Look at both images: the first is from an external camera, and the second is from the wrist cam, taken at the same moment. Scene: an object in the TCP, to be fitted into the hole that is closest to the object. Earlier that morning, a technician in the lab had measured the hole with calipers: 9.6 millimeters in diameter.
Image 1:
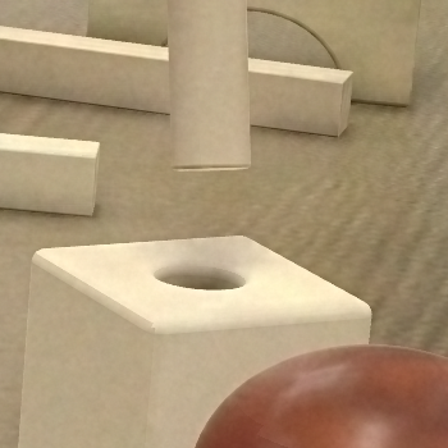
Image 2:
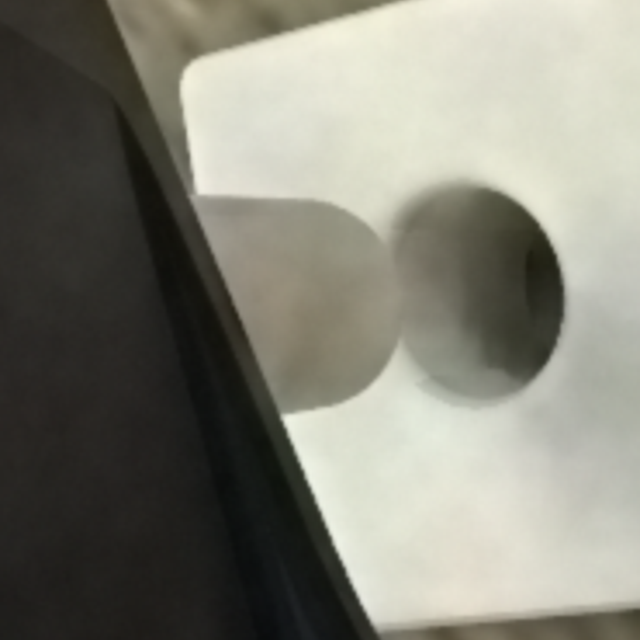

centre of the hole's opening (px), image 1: (200, 274)
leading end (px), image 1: (211, 169)
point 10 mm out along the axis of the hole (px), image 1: (207, 189)
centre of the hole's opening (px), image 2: (462, 293)
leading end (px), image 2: (308, 302)
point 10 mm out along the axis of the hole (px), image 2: (343, 299)
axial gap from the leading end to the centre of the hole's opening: 12.3 mm
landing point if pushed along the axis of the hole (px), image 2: (457, 294)
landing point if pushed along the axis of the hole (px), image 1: (201, 275)
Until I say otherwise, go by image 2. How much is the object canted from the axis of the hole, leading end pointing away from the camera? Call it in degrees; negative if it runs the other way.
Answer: 17
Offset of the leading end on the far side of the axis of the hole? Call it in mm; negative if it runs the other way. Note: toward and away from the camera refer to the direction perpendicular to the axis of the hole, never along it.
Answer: 0.3
